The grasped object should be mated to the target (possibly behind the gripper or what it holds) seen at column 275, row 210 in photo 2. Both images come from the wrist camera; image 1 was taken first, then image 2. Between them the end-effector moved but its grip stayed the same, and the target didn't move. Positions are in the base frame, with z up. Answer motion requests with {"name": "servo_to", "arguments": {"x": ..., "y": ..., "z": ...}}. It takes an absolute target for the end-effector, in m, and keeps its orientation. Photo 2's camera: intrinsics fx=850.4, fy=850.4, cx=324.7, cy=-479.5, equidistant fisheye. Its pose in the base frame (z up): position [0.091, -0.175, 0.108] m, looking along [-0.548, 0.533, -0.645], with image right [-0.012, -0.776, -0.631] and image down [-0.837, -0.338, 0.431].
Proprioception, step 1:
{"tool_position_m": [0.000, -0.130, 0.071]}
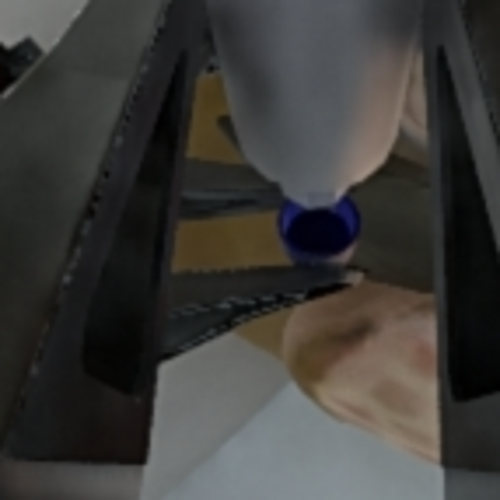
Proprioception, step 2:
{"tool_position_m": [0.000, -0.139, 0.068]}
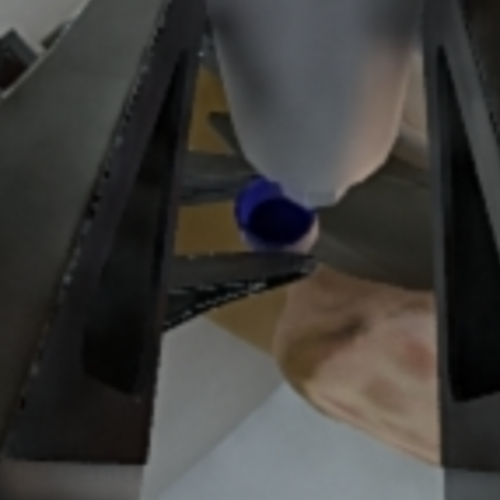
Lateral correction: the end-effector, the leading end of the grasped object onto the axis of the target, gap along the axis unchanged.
{"name": "servo_to", "arguments": {"x": 0.000, "y": -0.134, "z": 0.075}}
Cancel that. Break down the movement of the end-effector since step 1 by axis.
[0.000, -0.009, -0.003]
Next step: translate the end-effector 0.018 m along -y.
{"name": "servo_to", "arguments": {"x": 0.000, "y": -0.157, "z": 0.068}}
